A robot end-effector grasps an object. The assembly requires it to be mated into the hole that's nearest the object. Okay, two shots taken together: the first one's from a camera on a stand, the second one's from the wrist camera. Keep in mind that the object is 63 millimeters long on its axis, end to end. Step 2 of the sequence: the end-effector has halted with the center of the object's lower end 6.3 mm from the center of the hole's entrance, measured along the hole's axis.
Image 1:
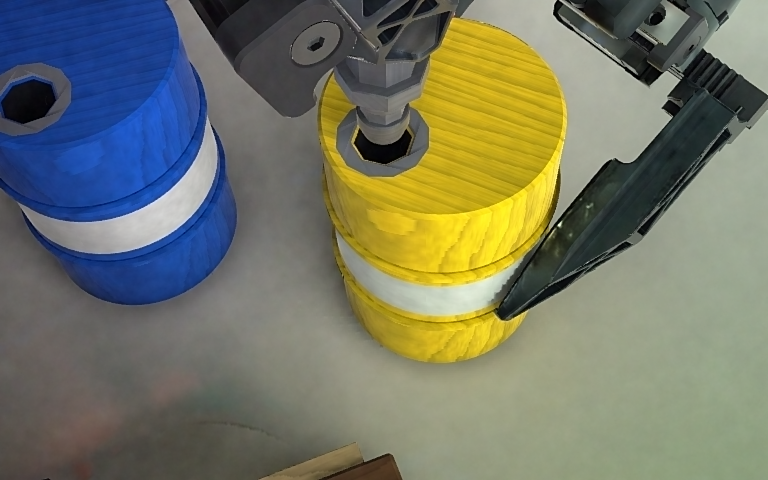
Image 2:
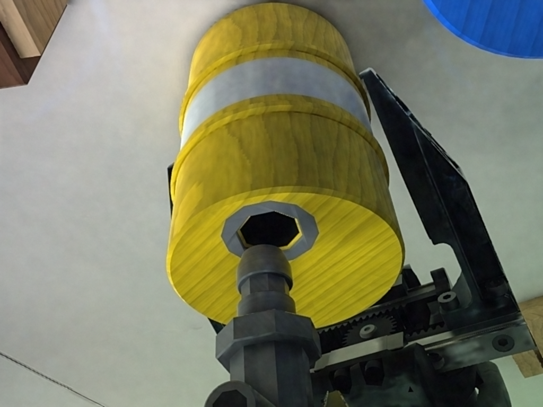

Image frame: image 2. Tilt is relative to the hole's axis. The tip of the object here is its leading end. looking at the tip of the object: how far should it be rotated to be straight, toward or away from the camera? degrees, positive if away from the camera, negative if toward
+2.1°

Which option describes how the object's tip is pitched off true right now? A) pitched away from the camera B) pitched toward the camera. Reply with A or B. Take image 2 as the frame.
B
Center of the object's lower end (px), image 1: (383, 128)
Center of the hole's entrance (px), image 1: (382, 137)
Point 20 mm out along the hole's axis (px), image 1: (378, 85)
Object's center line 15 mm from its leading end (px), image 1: (382, 87)
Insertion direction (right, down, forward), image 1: [0.05, 0.49, 0.87]
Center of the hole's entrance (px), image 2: (269, 234)
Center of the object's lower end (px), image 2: (263, 256)
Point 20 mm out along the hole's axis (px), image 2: (274, 309)
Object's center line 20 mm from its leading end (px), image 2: (268, 339)
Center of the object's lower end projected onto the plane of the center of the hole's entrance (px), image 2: (262, 234)
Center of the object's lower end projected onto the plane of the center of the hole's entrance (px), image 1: (384, 143)
